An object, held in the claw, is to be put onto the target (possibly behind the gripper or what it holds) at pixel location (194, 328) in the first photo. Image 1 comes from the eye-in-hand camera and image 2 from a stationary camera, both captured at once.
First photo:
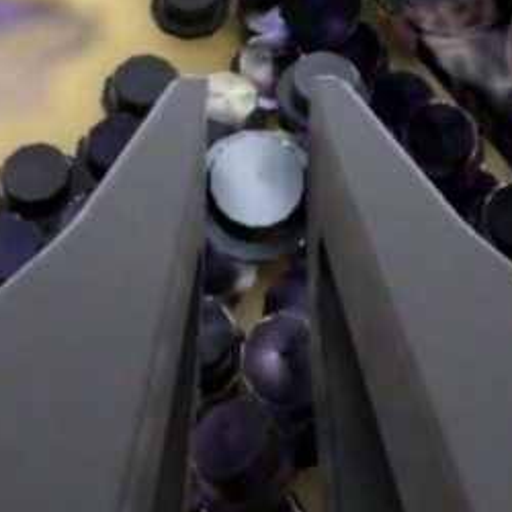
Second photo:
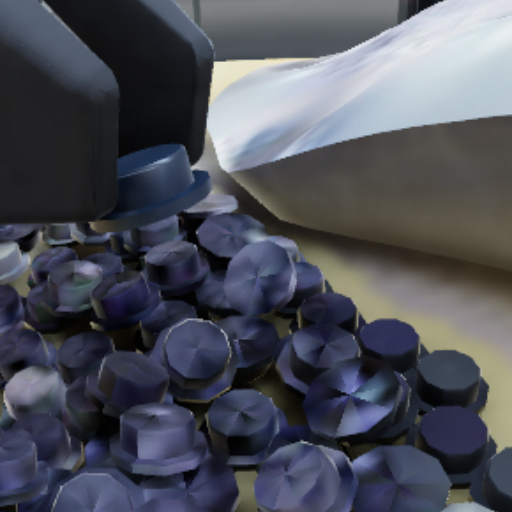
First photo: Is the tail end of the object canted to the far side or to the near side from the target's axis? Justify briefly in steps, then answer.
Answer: If it were straight, the object would be seen about 33° from end-on
It's seen about 20° from end-on
Its tail end leans 33 - 20 = 13° to the near side, so its bottom points to the far side
So: Near side
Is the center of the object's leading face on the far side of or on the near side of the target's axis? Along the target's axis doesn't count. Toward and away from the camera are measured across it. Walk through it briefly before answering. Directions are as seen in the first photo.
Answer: The first photo: bottom at (255, 198), target at (194, 328)
The second photo: bottom at (151, 204), target at (240, 410)
Let g be the gap along the axis, d the offset away from the first photo's camera, and s the offset to the right in the first photo
s ≈ 5.7 mm
In the first photo it looks 12.2 mm out along the axis: 0.46 g + 0.89 d - 0.04 s = 12.2
In the second photo it looks 21.9 mm out along the axis: 0.71 g - 0.5 d - 0.5 s = 21.9
Solving: g = 32.8 mm, d = -3.0 mm
So: Near side
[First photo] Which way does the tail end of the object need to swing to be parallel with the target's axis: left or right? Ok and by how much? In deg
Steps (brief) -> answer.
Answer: Bottom at (255, 198)
10 mm back along its center line: (259, 159)
If it were straight, that would be at (260, 138)
The difference has a component of 0.3 px left
At about 10.51 px/mm, that's 0.3 / 10.51 = 0.0 mm
Its tail end leans asin(0.0 / 10) = 0° that way
So: 0°
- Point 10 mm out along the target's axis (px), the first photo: (196, 284)
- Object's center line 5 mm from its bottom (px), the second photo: (137, 159)
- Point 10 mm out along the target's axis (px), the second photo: (231, 354)
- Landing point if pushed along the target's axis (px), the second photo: (196, 427)
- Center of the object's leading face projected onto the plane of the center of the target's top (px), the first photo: (240, 357)
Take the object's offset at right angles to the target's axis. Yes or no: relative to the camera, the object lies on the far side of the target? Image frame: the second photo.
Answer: No
